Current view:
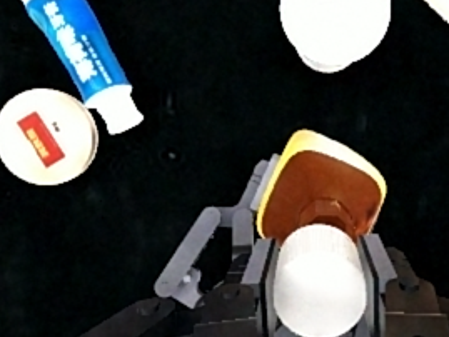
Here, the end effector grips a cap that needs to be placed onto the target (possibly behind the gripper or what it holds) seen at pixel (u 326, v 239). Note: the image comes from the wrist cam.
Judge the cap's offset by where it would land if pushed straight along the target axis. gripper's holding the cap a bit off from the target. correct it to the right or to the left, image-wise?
to the right
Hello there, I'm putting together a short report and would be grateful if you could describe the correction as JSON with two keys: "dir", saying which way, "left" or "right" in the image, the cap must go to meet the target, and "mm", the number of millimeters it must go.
{"dir": "right", "mm": 4.2}
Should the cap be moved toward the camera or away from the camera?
toward the camera
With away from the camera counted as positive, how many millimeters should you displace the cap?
-3.7 mm
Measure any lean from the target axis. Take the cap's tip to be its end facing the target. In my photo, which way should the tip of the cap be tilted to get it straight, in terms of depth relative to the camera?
Away from the camera
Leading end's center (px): (318, 263)
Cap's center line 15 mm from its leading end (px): (319, 282)
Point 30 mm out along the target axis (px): (331, 266)
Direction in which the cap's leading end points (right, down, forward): [-0.01, -0.17, 0.99]
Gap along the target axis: 14.8 mm
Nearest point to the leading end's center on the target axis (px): (328, 251)
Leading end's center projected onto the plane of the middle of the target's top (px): (317, 250)
